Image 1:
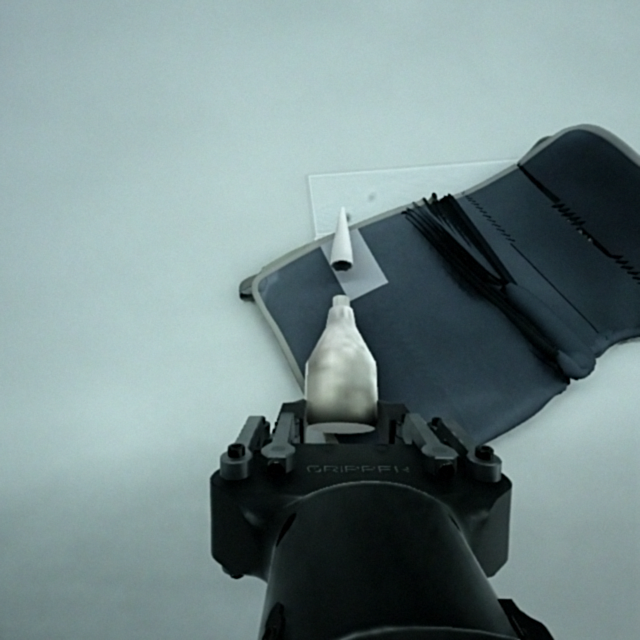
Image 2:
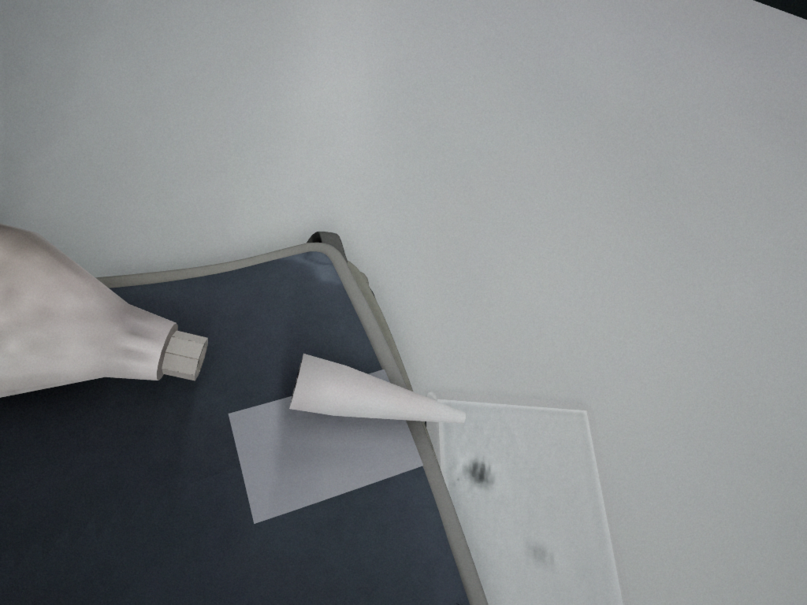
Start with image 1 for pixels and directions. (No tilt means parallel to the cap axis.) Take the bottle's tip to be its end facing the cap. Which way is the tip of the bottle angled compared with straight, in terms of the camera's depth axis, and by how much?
Away from the camera, 2°
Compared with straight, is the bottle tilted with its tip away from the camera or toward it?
It's tilted with its tip away from the camera.
